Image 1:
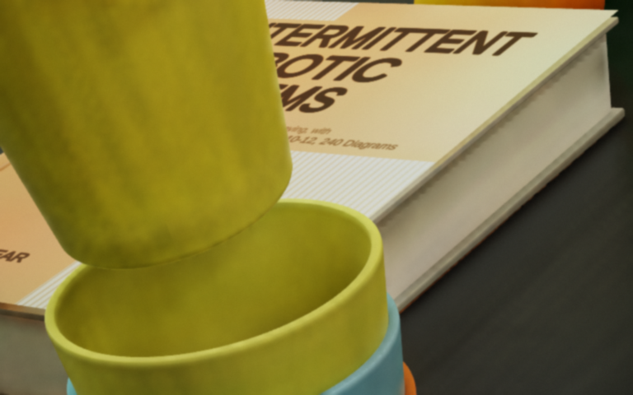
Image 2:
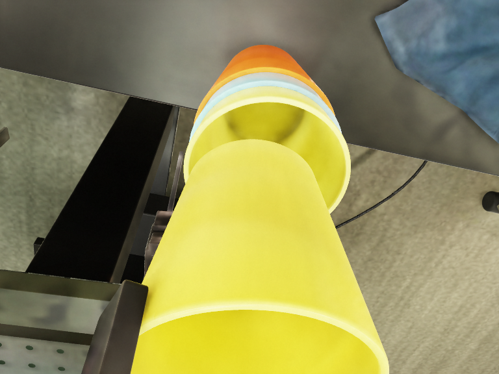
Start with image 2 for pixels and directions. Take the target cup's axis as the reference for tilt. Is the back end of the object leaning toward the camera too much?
No
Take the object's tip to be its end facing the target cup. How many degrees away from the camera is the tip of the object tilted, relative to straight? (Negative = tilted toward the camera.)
-7°
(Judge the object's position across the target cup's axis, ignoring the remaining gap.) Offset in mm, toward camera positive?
3.2 mm
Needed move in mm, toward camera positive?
-3.2 mm
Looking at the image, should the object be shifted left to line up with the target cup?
No
